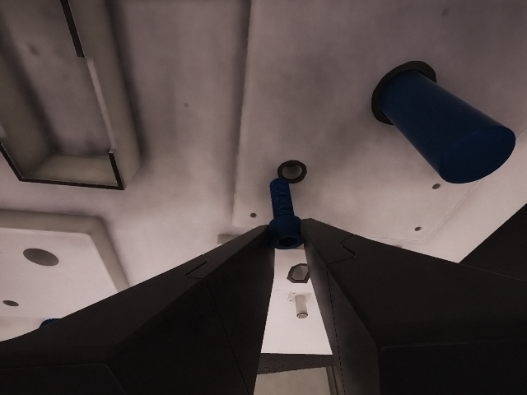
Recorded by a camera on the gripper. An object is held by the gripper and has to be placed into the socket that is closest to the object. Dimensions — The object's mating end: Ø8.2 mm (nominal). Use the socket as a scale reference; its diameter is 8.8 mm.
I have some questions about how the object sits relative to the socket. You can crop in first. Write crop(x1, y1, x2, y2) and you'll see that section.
crop(220, 140, 340, 260)
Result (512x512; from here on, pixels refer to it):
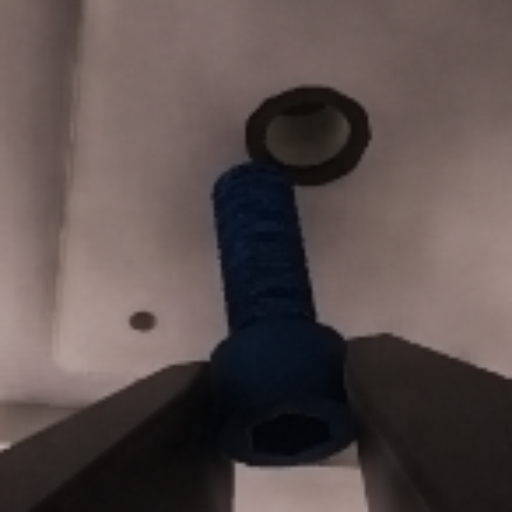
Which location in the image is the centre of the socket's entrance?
[307, 137]
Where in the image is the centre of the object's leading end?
[252, 189]
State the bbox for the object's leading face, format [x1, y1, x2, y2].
[211, 162, 293, 215]
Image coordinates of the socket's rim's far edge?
[311, 171]
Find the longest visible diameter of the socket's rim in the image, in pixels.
87 px
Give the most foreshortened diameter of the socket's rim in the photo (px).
68 px
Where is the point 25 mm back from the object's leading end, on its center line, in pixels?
[285, 405]
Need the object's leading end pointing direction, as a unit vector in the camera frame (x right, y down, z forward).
[-0.08, -0.79, 0.61]
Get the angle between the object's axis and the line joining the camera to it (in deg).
50 degrees
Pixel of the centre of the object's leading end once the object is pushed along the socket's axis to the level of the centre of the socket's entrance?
[249, 163]
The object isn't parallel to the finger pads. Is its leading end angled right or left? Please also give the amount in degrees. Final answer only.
Left, 3 degrees
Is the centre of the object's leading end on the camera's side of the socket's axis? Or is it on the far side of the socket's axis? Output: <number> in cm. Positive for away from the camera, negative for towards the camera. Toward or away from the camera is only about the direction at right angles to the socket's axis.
+0.22
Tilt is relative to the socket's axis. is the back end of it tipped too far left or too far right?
right
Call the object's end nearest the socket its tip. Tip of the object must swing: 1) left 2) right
2
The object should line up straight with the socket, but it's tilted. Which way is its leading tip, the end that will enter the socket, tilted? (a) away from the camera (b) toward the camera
b
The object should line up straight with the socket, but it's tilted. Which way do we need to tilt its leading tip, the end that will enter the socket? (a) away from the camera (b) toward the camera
a
